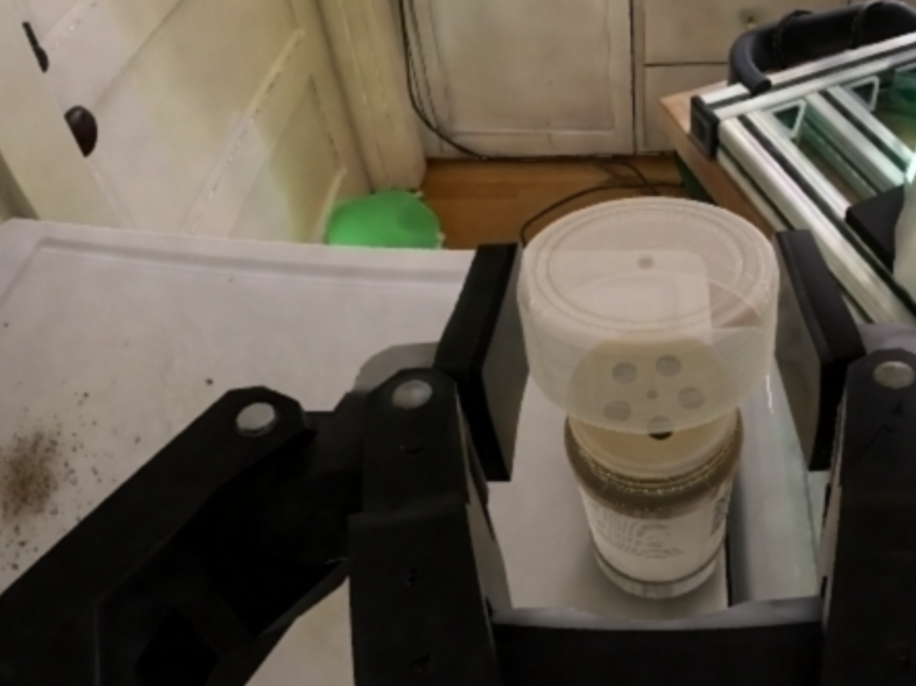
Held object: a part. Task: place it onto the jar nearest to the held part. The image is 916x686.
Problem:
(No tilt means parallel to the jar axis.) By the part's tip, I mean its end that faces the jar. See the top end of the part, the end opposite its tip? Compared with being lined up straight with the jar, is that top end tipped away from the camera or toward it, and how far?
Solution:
Away from the camera, 14 degrees.
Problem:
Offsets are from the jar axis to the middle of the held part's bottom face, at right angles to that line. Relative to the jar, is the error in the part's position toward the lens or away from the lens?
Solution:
Toward the lens
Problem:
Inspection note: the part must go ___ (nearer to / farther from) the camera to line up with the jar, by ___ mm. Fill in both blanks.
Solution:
Farther from, 12.0 mm
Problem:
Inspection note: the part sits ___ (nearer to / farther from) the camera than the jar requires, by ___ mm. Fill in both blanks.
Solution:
Nearer to, 12.0 mm
